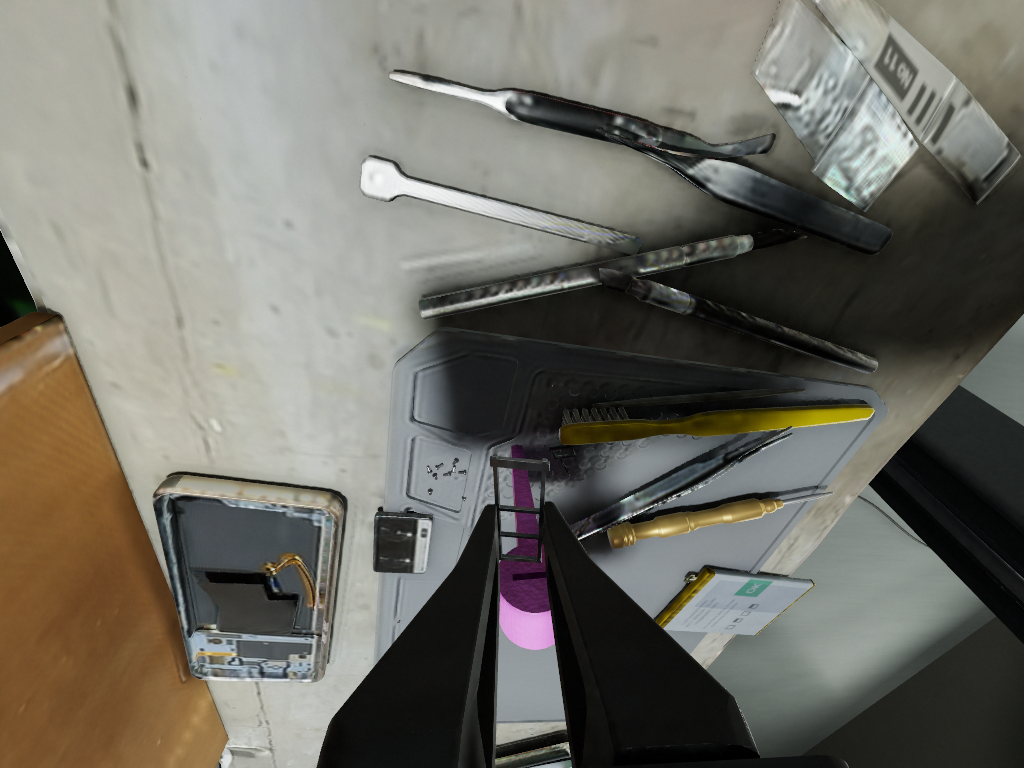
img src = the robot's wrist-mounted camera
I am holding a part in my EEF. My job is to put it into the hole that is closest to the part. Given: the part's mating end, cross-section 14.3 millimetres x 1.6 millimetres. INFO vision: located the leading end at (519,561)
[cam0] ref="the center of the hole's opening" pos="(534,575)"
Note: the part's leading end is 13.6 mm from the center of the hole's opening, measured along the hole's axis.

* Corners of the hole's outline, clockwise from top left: (512,574), (555,570), (556,576), (512,580)
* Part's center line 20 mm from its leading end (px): (519,516)
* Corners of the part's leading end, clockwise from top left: (498,556), (541,561), (541,566), (497,560)
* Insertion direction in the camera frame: [0.02, 0.82, 0.57]
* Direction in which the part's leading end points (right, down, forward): [0.01, 0.87, 0.50]
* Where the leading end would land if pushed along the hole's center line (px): (520,585)
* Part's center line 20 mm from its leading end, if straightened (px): (518,520)
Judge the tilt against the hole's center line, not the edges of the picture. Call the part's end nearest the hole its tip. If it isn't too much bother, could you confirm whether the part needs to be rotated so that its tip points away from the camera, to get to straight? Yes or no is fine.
Yes
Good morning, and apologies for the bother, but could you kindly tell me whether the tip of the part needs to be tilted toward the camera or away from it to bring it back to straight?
Away
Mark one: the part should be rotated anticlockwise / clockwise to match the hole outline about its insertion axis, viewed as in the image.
anticlockwise
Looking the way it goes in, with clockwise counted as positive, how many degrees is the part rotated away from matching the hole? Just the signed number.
+14
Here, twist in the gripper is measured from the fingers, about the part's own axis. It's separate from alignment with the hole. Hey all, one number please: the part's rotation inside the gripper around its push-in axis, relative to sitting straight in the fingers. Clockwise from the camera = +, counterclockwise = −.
11°
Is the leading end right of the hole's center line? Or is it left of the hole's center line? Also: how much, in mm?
4.9 mm left
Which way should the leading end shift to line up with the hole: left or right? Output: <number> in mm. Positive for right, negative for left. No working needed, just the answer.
4.9
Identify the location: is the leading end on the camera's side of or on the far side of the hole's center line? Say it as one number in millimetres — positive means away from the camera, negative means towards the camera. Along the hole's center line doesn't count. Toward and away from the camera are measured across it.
-3.5
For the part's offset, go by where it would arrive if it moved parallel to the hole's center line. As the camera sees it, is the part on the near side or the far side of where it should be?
the near side
